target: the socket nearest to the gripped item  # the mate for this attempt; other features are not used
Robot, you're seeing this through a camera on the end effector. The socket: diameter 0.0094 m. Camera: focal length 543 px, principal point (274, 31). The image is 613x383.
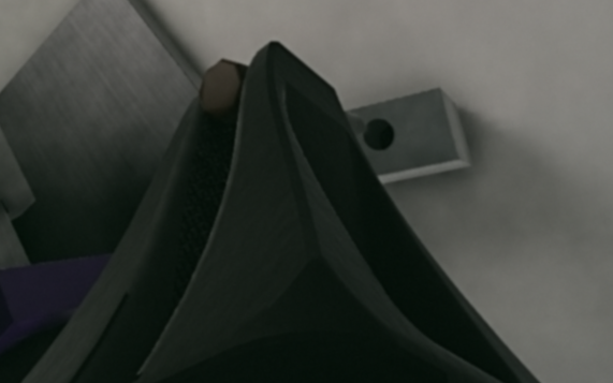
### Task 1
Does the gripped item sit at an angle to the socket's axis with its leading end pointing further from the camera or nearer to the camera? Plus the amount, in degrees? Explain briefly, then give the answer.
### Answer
If it were straight, the gripped item would be seen about 17° from end-on
It's seen about 30° from end-on
Its back end leans 30 - 17 = 13° further from the camera, so its leading end points nearer to the camera
So: Nearer, 13°

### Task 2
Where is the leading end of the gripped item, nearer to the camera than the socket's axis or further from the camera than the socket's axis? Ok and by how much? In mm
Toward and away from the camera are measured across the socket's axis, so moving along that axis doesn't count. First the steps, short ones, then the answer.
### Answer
Leading end at (363, 128), socket at (378, 134)
Gap along the axis ≈ 10.2 mm
Pushed straight in, it lands at (373, 131)
Its miss has a component of 5.4 px further from the camera
Scale that way ≈ 3.31 px/mm
Offset = 5.4 / 3.31 = 1.6 mm
So: Further, 1.6 mm
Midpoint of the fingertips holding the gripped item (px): (260, 93)
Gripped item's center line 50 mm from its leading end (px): (250, 96)
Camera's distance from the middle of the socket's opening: 16.7 cm
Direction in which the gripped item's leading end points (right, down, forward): [0.61, 0.27, 0.75]
